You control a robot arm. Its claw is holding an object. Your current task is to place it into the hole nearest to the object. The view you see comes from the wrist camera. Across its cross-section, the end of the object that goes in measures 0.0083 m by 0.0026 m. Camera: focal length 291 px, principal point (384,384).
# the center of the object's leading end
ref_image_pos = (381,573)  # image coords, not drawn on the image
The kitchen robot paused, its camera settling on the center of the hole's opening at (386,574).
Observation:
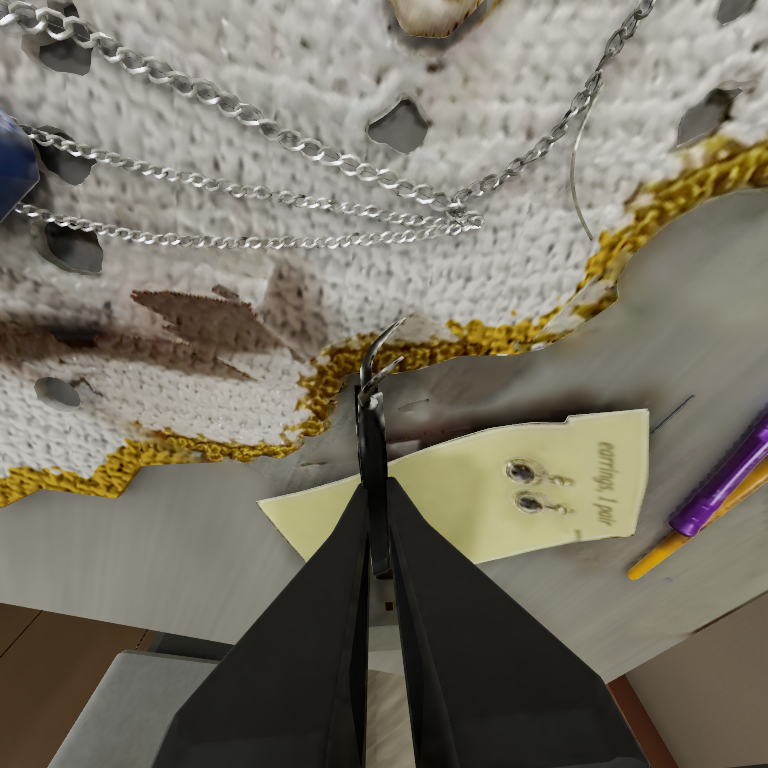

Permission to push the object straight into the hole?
Not yet. Tilt the object's back end 3.2° to the right and 7.4° further from the camera, pivoting on its leading end. Turn it 10.3° clockwise, as seen from its back end. Shift the object 3 mm to the right and 1 mm further from the camera. Then slide it straight in.
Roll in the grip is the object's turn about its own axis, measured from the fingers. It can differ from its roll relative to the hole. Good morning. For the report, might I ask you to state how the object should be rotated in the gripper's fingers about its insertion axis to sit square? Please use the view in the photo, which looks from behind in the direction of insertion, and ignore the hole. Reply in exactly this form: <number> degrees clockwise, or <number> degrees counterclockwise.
11.0 degrees clockwise
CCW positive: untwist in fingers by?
-11.0°
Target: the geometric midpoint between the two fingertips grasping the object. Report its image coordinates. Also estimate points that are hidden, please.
(377,493)
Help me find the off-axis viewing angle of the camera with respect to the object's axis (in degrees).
23.5°
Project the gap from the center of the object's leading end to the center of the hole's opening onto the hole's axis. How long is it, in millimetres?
2 mm
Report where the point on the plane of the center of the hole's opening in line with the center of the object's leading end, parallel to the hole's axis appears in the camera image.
(381,575)
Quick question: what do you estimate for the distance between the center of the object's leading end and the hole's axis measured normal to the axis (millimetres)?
3 mm
